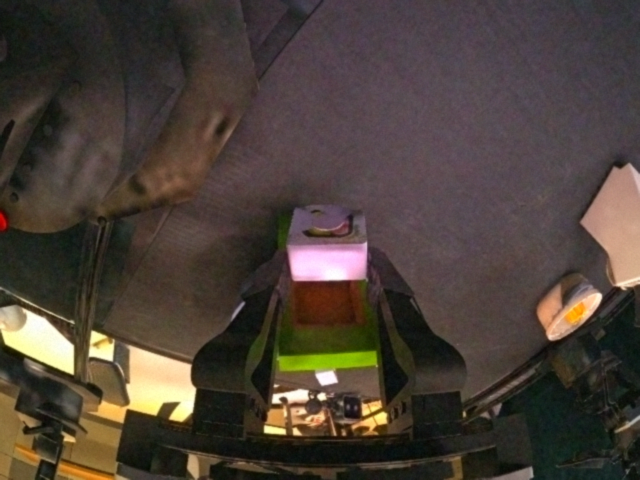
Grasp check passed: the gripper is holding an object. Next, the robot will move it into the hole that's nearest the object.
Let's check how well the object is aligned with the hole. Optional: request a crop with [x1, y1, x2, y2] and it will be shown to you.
[270, 200, 430, 360]
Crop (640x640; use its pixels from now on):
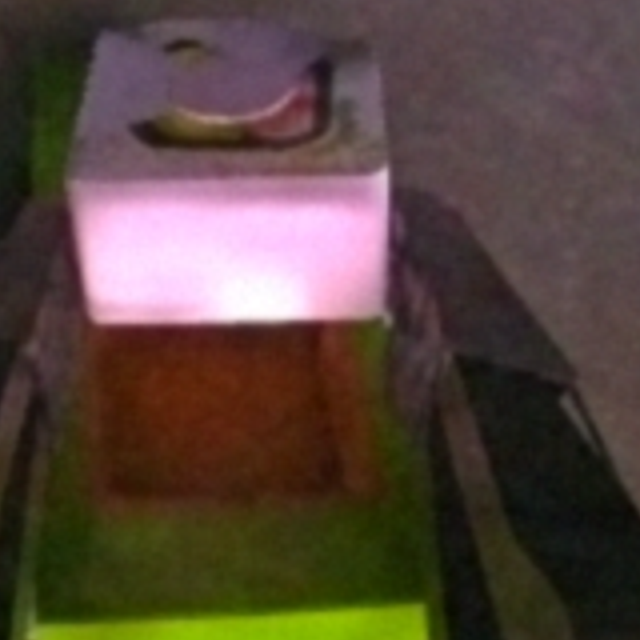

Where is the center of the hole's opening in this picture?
(225, 387)

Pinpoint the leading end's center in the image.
(240, 226)

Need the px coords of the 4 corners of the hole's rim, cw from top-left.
(93, 296), (326, 291), (373, 487), (104, 499)

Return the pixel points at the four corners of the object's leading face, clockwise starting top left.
(120, 148), (371, 141), (386, 321), (86, 326)

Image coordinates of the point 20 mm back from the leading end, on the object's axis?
(231, 101)

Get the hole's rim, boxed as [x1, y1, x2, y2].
[93, 291, 373, 499]

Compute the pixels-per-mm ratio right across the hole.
6.6

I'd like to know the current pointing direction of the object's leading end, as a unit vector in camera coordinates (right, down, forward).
[0.07, 0.82, 0.57]

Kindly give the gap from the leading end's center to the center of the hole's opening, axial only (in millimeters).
33 mm

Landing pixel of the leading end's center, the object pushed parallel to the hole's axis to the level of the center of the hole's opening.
(220, 387)

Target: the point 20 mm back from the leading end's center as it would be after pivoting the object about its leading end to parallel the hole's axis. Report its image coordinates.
(255, 107)

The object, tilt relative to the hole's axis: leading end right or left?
right

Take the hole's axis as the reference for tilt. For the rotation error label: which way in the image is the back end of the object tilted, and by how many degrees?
Left, 8.6°

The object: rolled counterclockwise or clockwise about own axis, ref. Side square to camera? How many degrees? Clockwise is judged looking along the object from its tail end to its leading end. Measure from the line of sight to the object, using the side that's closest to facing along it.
clockwise, 4.5 degrees

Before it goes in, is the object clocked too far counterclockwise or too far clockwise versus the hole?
clockwise

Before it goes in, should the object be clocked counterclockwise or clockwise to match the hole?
counterclockwise

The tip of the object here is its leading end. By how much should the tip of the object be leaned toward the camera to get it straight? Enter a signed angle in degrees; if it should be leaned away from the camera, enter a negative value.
-3.0°

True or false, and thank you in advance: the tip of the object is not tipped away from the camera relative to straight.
True

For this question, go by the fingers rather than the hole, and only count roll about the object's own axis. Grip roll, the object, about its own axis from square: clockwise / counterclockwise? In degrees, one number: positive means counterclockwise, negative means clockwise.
-3.2
